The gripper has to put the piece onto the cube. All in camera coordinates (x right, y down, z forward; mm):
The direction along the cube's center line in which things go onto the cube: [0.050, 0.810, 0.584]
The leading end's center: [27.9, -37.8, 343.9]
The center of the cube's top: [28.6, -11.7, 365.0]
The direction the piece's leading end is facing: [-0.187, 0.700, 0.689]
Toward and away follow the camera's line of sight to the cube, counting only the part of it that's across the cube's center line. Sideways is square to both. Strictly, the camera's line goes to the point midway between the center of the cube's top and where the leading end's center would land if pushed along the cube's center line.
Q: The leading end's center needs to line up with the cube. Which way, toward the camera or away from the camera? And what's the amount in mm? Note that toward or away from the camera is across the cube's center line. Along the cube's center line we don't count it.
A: away, 2 mm
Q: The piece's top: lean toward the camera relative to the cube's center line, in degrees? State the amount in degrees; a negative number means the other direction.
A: 8
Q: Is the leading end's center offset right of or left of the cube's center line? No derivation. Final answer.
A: right
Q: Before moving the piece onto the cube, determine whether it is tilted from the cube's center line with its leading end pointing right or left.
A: left
